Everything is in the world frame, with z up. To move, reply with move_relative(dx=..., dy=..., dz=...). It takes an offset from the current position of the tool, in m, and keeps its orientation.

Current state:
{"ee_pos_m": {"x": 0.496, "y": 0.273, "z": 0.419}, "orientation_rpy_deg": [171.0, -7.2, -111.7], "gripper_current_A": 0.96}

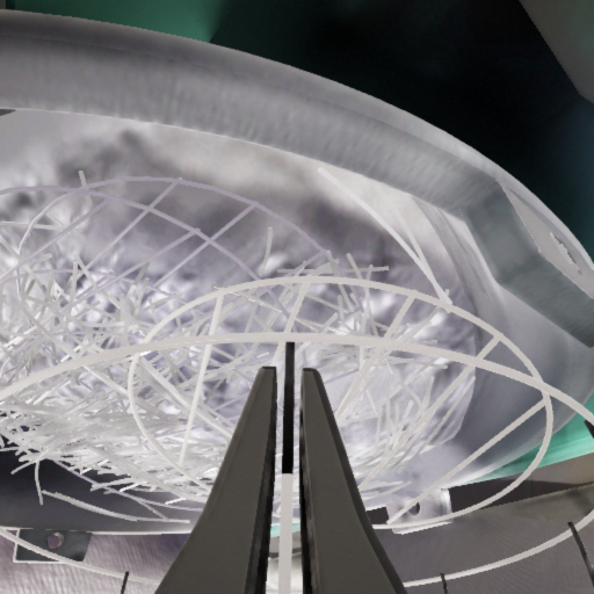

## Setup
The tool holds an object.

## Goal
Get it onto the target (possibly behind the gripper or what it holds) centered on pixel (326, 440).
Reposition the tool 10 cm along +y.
move_relative(dx=0.000, dy=0.100, dz=0.000)
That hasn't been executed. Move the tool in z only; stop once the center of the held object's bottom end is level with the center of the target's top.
move_relative(dx=0.000, dy=0.000, dz=-0.033)
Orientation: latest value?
[171.0, -7.2, -111.7]
